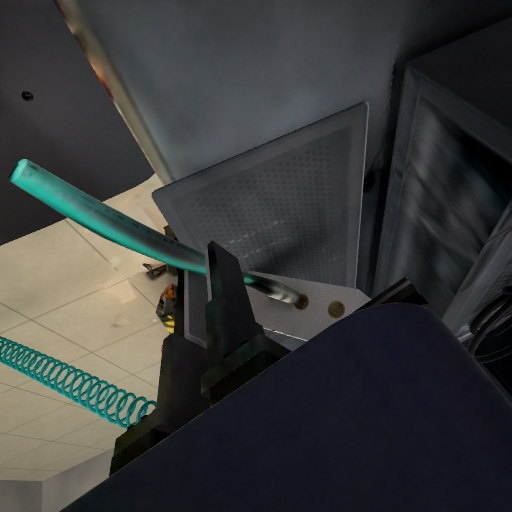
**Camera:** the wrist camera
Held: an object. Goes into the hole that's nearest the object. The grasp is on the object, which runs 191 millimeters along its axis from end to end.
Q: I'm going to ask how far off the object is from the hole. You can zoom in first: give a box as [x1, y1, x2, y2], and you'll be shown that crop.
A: [260, 260, 360, 360]
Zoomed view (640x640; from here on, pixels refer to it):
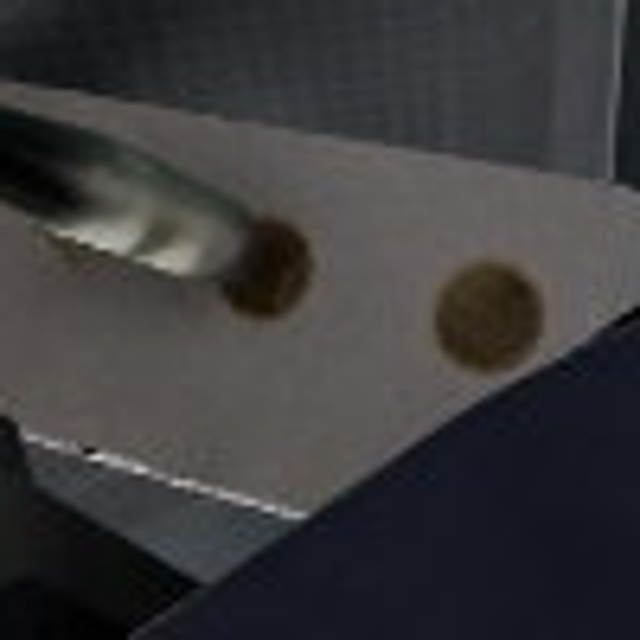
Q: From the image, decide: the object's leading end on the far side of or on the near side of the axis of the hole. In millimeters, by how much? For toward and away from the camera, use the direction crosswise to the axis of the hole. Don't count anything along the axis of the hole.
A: far side, 4 mm
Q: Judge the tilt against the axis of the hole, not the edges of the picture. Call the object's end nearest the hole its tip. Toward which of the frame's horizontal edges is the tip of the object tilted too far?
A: Toward the top edge
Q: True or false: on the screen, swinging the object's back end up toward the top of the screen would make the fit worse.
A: False
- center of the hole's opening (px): (263, 268)
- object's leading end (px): (217, 239)
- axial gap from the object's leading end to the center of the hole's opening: 6 mm
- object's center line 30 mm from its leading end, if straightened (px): (85, 171)
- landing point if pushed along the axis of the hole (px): (241, 251)
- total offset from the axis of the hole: 4 mm
